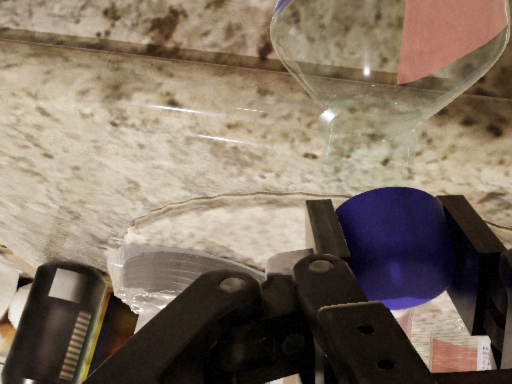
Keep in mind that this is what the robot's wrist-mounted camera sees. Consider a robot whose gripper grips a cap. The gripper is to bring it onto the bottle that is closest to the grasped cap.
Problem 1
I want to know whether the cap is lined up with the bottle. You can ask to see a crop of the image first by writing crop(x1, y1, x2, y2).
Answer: crop(250, 110, 470, 330)
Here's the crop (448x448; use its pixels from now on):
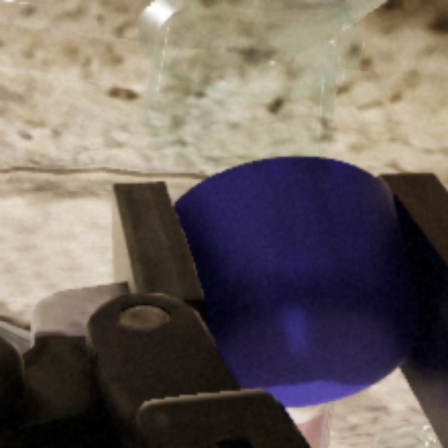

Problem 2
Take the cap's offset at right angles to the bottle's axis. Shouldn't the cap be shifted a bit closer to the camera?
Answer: Yes

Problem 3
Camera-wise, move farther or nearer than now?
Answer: Nearer

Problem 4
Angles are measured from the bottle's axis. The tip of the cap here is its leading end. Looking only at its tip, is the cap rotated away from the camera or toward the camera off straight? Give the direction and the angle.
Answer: Away from the camera, 15°

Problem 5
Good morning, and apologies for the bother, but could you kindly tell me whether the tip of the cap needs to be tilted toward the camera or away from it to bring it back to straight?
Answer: Toward

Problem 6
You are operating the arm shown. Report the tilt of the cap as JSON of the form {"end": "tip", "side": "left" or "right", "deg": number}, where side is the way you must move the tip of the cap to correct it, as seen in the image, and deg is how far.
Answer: {"end": "tip", "side": "right", "deg": 13}

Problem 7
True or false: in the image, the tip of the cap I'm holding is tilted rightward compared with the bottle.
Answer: False
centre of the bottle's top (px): (236, 131)
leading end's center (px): (275, 229)
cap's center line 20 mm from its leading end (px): (300, 359)
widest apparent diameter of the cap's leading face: 239 px
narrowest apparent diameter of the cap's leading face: 138 px
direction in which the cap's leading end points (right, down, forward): [-0.02, -0.76, 0.64]

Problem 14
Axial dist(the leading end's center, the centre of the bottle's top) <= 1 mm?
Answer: no
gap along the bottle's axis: 12.7 mm
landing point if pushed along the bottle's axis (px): (284, 144)
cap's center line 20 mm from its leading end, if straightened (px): (259, 374)
